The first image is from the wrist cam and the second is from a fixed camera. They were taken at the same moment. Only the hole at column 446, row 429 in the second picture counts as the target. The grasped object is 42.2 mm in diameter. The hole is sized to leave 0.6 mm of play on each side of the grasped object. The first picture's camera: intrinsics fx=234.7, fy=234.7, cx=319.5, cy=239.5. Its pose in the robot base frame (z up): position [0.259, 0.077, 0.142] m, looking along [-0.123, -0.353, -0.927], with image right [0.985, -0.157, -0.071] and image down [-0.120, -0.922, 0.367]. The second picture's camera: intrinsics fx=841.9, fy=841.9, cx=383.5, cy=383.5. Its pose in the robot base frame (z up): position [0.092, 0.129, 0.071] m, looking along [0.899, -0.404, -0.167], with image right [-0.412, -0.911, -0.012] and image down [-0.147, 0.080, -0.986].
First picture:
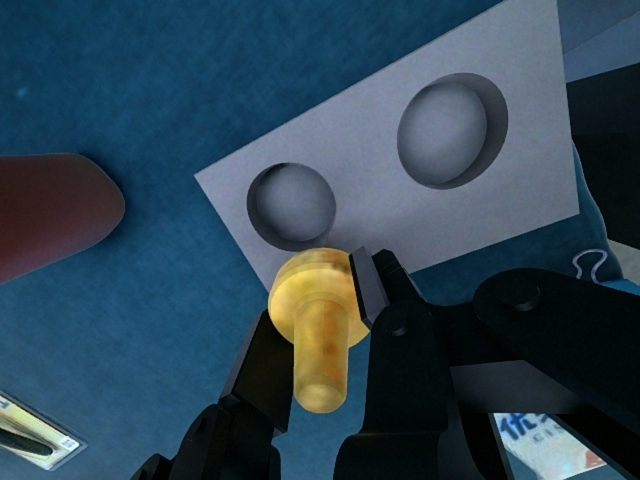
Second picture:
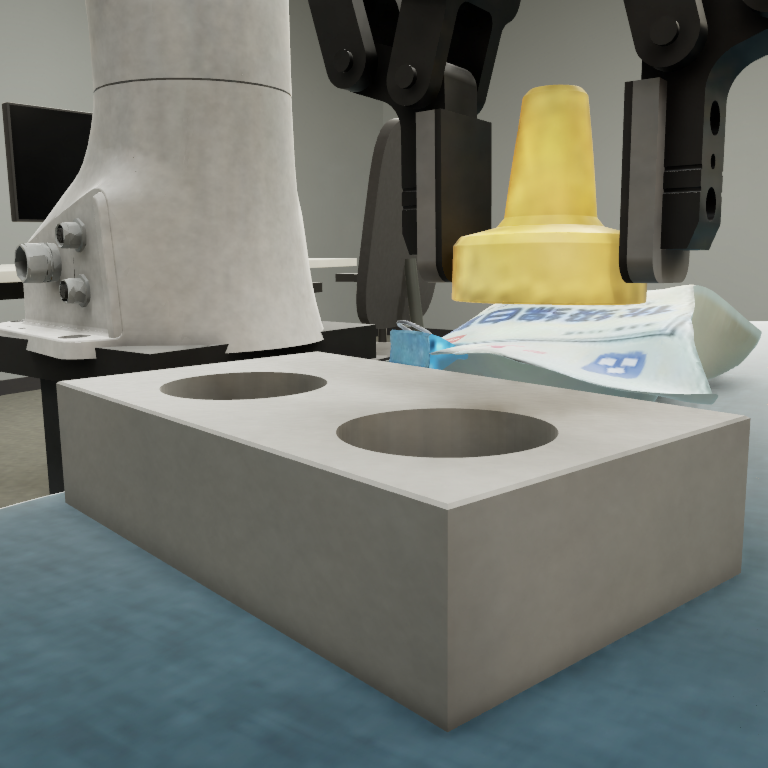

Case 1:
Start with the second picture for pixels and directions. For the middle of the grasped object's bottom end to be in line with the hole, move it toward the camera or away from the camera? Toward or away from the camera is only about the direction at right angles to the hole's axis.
Toward

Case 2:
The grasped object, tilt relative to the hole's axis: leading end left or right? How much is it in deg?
Right, 0.2°

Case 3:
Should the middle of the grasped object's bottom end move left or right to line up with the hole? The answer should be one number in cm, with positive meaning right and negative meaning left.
-2.04

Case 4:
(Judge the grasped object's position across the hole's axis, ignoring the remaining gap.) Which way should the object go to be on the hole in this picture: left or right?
left

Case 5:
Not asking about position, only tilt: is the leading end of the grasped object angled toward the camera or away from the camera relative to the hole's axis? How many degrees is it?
Toward, 1.0°

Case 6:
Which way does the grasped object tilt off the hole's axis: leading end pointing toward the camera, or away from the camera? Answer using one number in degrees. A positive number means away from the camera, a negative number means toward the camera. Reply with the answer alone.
-1.0
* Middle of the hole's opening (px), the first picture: (290,210)
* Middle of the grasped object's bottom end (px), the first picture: (323,291)
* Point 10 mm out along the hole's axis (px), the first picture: (286,215)
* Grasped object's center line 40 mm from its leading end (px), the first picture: (317,376)
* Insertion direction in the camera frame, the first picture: [0.07, -0.37, 0.93]
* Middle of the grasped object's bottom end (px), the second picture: (547,303)
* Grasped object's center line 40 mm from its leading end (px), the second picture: (550,114)
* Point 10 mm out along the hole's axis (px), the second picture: (446,379)
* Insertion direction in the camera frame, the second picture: [0.01, 0.99, 0.17]
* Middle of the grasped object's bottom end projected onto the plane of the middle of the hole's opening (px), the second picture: (545,404)
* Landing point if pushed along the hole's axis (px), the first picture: (325,266)

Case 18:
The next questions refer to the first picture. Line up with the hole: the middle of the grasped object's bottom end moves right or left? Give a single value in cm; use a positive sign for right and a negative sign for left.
-2.48
